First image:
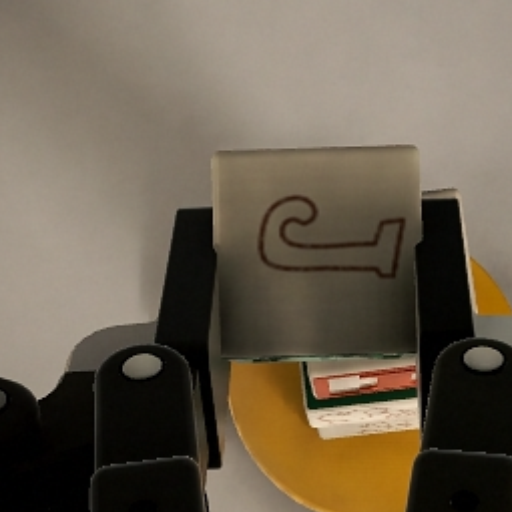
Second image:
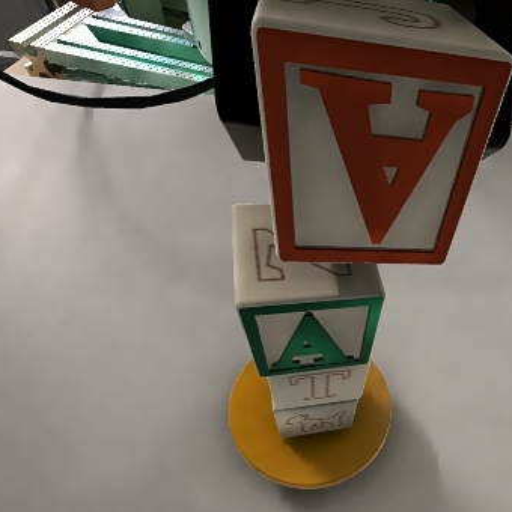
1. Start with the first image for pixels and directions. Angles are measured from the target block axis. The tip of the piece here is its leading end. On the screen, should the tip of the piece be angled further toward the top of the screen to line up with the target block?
No
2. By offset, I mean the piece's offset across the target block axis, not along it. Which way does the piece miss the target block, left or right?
left
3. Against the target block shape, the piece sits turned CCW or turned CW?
CW
